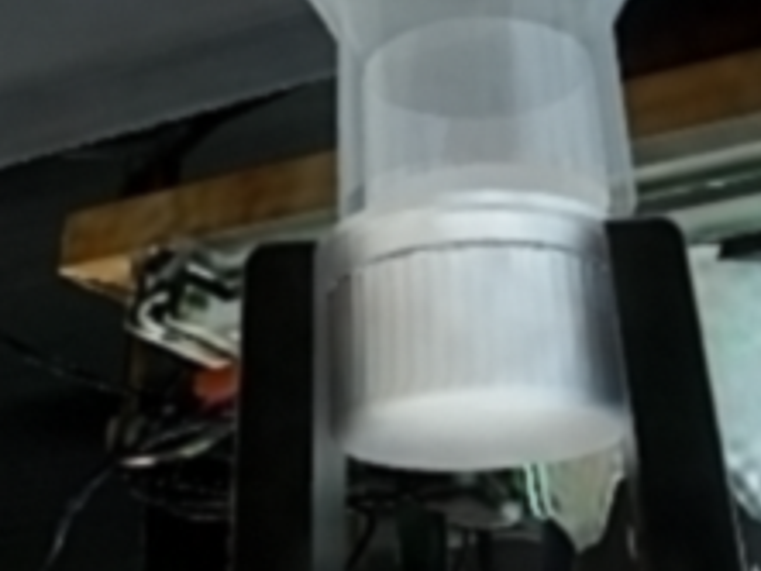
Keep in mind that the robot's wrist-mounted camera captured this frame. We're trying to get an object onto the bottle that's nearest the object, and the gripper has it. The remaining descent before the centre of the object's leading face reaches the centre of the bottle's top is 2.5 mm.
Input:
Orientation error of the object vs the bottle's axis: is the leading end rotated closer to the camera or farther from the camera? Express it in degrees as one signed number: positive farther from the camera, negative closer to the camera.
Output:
-1
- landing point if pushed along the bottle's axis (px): (467, 212)
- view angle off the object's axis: 72 degrees
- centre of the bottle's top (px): (487, 210)
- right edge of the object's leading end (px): (622, 231)
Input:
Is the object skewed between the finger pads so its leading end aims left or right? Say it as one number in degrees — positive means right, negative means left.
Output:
0
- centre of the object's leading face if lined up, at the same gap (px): (489, 239)
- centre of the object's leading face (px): (468, 240)
